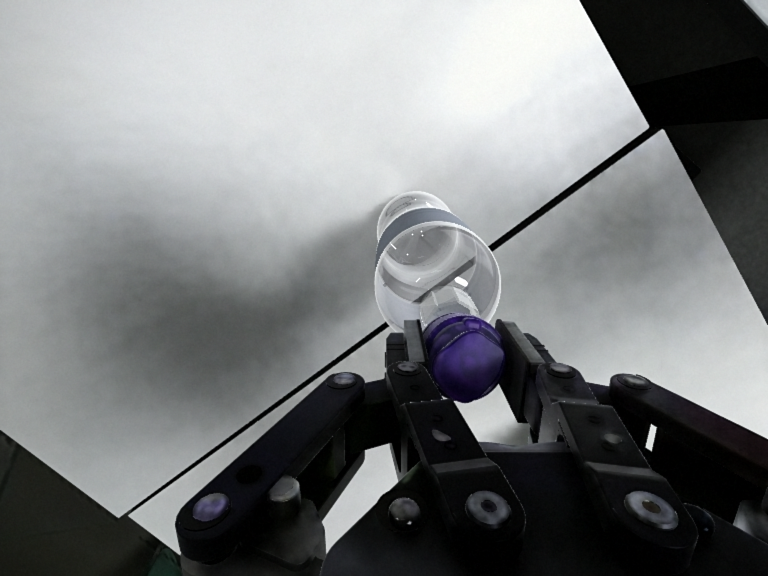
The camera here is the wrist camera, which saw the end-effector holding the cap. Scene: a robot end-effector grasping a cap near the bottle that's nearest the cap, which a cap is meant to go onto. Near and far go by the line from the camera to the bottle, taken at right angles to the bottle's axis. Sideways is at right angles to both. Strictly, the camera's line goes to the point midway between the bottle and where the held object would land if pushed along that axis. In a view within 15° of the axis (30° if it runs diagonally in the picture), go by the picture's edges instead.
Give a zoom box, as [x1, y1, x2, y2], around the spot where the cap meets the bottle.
[340, 260, 550, 470]
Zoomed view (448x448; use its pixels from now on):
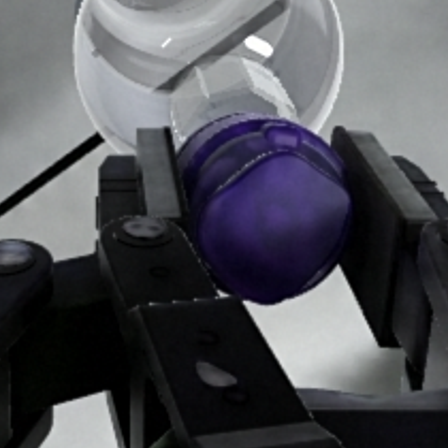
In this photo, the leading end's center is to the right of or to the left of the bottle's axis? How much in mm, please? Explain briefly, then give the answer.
Leading end at (248, 197), bottle at (240, 145)
Gap along the axis ≈ 21.5 mm
Pushed straight on, it lands at (231, 148)
Its miss has a component of 9.6 px to the left
Scale that way ≈ 4.8 px/mm
Offset = 9.6 / 4.8 = 2.0 mm
Answer: 2.0 mm left
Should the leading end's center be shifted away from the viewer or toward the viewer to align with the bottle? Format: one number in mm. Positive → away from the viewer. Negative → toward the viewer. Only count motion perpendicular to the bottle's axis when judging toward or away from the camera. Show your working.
Leading end at (248, 197), bottle at (240, 145)
Gap along the axis ≈ 21.5 mm
Pushed straight on, it lands at (231, 148)
Its miss has a component of 0.7 px away from the viewer
Scale that way ≈ 4.31 px/mm
Offset = 0.7 / 4.31 = 0.2 mm
Answer: -0.2
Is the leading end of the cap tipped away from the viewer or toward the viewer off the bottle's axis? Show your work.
If it were straight, the cap would be seen about 30° from end-on
It's seen about 13° from end-on
Its rear end leans 30 - 13 = 17° toward the viewer, so its leading end points away from the viewer
Answer: Away
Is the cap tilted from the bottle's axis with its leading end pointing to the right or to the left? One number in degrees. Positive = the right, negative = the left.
-6
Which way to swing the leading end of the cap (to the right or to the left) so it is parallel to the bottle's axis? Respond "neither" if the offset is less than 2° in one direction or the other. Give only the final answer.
Right
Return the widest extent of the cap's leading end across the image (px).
173
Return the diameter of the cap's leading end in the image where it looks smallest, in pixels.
169
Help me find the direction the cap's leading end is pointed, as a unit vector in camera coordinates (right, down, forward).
[0.01, 0.00, 1.00]
